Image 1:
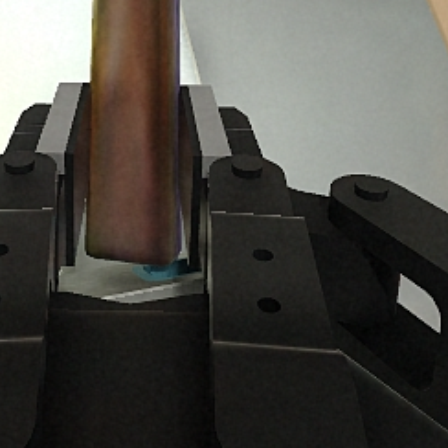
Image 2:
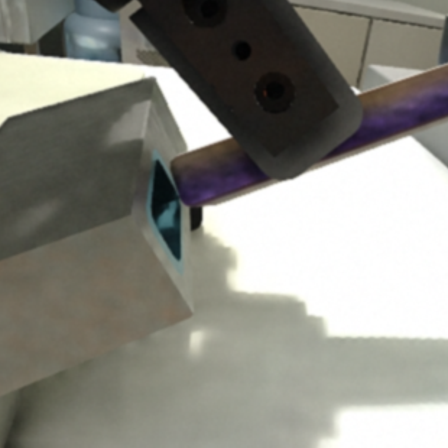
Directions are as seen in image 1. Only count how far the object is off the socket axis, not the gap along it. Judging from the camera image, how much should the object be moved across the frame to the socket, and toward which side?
13.3 mm toward the right

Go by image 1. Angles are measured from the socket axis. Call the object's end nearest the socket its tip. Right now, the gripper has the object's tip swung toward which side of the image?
Left

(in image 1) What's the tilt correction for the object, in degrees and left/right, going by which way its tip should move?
6° right

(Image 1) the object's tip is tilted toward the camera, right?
no

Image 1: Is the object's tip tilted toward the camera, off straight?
No.

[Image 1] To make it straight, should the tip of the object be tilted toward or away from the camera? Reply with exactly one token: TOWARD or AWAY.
TOWARD
